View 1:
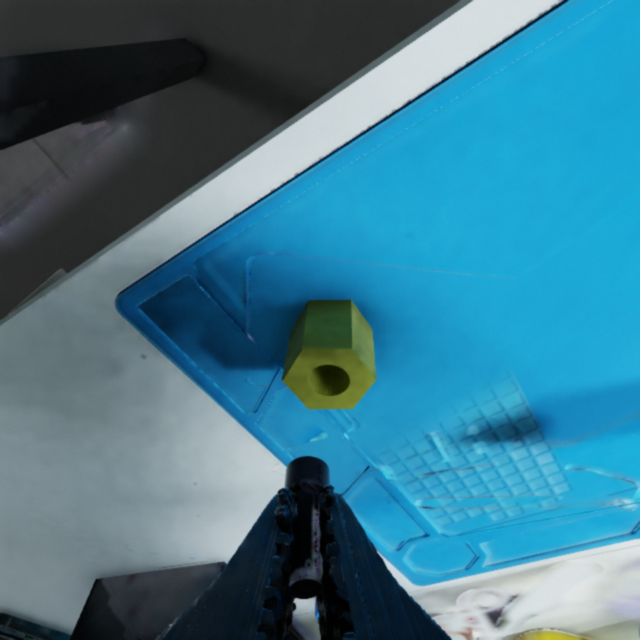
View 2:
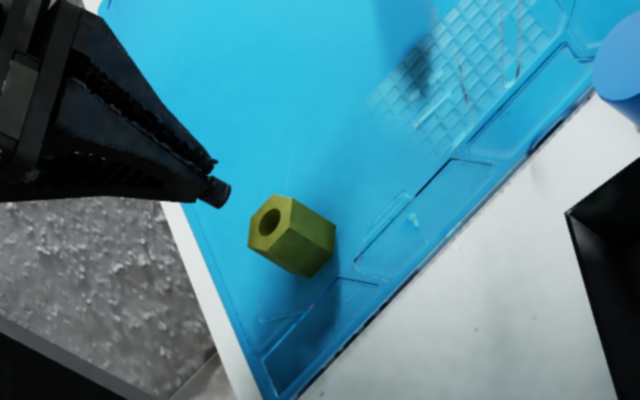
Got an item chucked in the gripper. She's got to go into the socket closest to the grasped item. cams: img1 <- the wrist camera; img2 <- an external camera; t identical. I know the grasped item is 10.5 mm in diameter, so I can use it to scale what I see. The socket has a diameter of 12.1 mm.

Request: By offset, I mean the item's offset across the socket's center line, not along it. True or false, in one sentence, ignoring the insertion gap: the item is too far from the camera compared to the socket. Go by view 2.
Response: False, it is not too far from the camera.

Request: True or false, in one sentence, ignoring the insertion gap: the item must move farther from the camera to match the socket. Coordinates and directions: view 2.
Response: True, it must move farther from the camera.

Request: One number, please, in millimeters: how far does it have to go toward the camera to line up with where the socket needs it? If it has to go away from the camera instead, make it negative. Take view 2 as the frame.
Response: -5 mm

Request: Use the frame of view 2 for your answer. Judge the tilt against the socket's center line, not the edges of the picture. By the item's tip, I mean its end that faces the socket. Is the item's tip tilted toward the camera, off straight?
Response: Yes.

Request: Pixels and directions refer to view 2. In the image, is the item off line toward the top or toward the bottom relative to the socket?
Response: Toward the bottom
